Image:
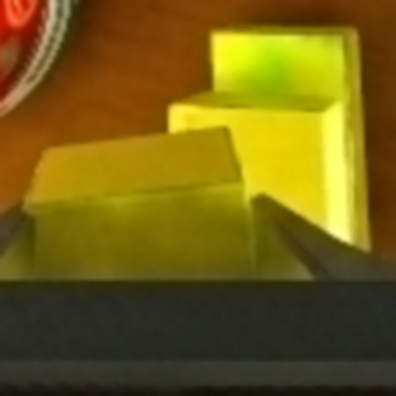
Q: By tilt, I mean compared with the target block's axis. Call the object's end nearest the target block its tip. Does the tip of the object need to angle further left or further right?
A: Further right
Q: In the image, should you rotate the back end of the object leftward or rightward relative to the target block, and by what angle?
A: Leftward, 15°
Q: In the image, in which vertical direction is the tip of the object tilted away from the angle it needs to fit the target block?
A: Up
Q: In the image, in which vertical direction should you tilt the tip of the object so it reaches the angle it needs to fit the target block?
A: Down
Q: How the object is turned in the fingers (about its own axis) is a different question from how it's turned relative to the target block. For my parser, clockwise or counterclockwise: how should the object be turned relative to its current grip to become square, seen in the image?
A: clockwise
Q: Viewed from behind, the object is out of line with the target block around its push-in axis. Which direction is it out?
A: Counterclockwise
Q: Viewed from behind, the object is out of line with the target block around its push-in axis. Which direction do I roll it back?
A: Clockwise
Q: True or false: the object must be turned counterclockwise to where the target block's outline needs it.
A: False
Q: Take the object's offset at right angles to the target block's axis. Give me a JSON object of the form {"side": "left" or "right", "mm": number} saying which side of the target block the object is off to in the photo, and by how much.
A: {"side": "left", "mm": 9.9}
